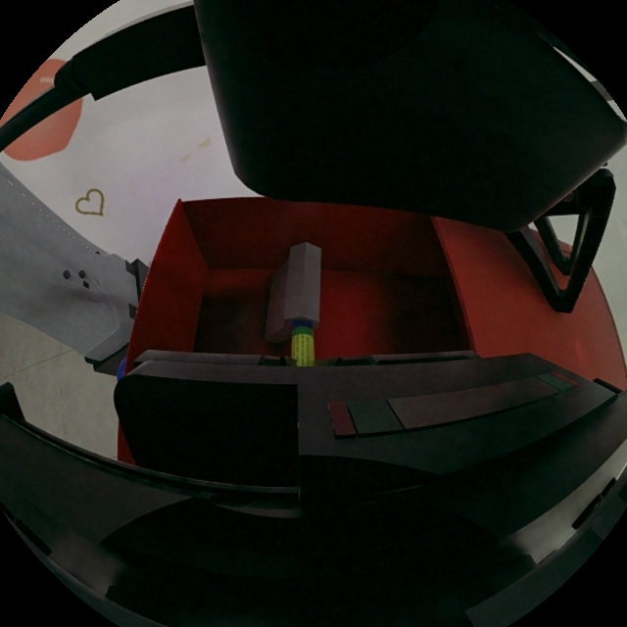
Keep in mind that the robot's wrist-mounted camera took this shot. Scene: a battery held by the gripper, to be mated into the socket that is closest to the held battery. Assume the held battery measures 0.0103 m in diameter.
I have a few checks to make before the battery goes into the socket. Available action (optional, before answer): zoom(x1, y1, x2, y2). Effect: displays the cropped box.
zoom(270, 290, 370, 390)
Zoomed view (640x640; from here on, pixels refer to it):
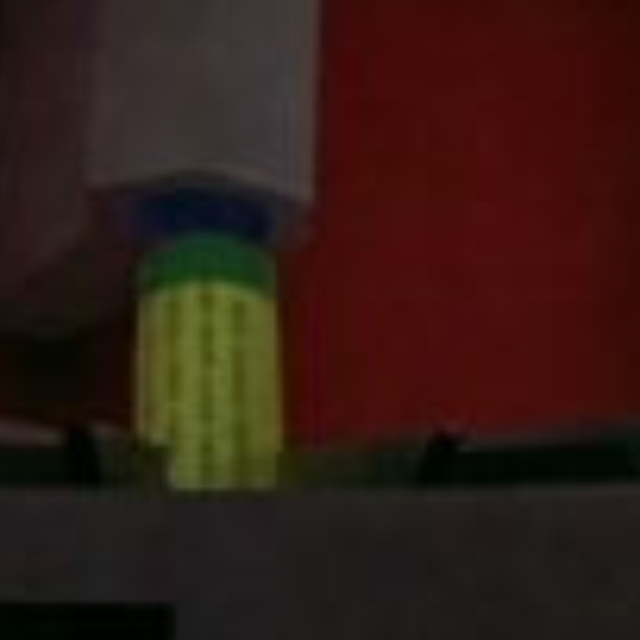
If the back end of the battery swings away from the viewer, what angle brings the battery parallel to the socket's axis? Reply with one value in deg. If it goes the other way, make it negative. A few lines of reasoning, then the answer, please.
If it were straight, the battery would be seen about 69° from end-on
It's seen about 59° from end-on
Its back end leans 69 - 59 = 10° toward the viewer, so its leading end points away from the viewer
So: 10
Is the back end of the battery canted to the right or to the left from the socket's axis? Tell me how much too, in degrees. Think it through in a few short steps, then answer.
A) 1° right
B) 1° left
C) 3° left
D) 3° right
Leading end at (206, 255)
10 mm back along its center line: (207, 373)
If it were straight, that would be at (199, 381)
The difference has a component of 7.3 px to the right
At about 13.69 px/mm, that's 7.3 / 13.69 = 0.5 mm
Its back end leans asin(0.5 / 10) = 3° that way, so its leading end points to the left
So: D
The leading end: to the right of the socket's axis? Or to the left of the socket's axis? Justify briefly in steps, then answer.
Leading end at (206, 255), socket at (197, 220)
Gap along the axis ≈ 2.2 mm
Pushed straight in, it lands at (208, 228)
Its miss has a component of 10.8 px to the right
Scale that way ≈ 13.2 px/mm
Offset = 10.8 / 13.2 = 0.8 mm
So: Right
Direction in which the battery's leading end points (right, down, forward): [-0.03, -0.82, 0.57]
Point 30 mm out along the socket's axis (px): (176, 617)
